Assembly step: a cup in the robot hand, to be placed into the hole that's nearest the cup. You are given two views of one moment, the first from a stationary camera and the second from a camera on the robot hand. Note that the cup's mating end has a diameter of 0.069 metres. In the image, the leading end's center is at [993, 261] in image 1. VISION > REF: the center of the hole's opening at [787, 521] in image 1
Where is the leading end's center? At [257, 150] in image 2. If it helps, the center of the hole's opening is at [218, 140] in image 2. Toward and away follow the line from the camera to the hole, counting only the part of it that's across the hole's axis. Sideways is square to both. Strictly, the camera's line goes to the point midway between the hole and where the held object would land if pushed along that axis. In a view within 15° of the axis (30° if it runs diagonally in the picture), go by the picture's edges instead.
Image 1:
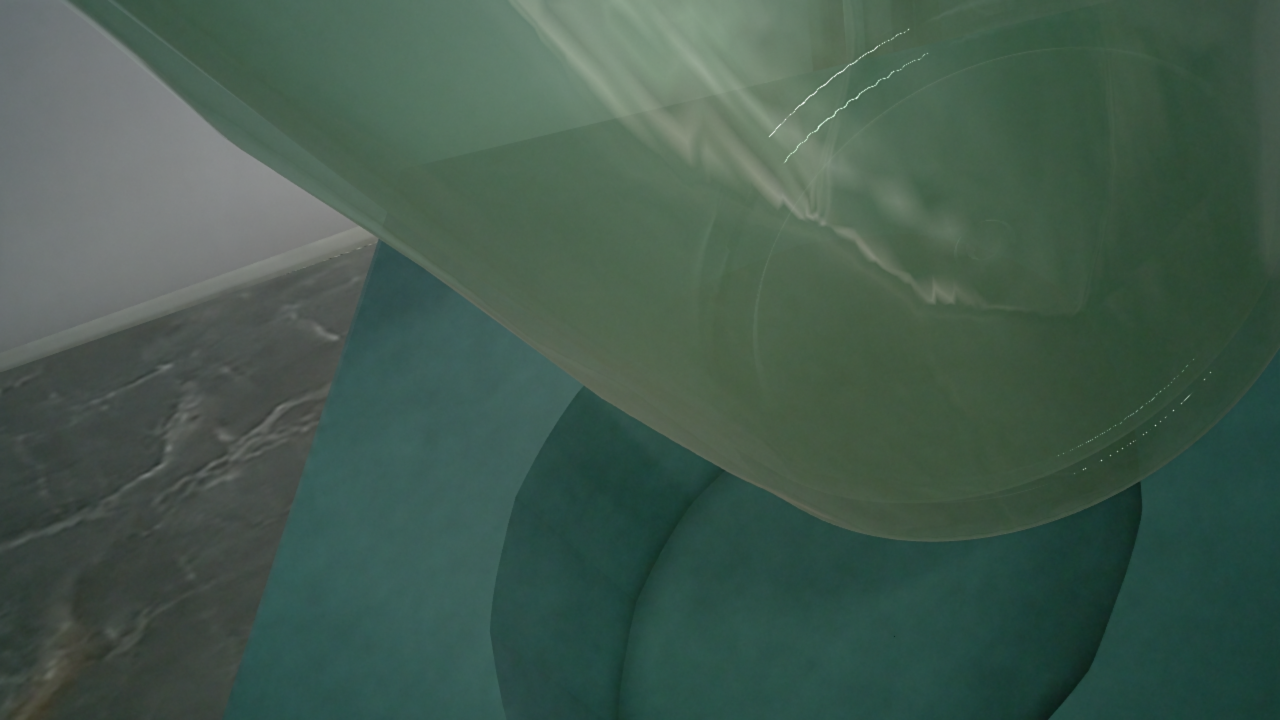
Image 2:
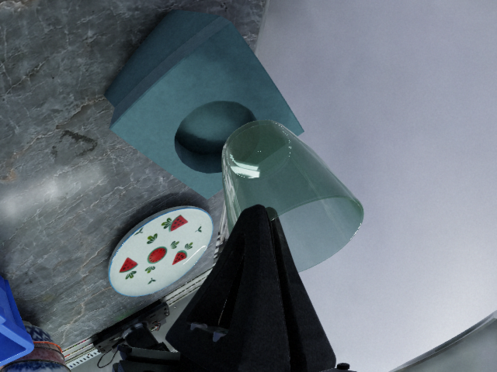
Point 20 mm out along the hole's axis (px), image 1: [693, 419]
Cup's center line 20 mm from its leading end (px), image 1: [908, 130]
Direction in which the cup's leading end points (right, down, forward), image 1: [0.51, 0.52, 0.69]
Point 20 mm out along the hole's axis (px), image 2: [223, 155]
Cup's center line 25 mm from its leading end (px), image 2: [267, 170]
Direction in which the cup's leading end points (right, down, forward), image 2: [-0.27, -0.69, 0.67]
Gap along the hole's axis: 0.0108 m
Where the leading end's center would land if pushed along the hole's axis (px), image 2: [253, 142]
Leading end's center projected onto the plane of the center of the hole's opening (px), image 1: [1031, 323]
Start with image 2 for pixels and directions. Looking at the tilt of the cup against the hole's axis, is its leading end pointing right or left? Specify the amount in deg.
1° right
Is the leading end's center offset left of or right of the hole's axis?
Right
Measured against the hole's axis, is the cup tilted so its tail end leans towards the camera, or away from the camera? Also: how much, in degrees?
1° towards
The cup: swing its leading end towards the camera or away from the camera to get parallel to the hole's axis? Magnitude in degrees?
1° towards
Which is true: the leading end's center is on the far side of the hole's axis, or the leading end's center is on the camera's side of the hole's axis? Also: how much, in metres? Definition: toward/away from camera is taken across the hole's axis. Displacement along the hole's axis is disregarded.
0.0177 m to the far side
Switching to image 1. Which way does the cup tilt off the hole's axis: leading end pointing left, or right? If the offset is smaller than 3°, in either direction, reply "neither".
neither
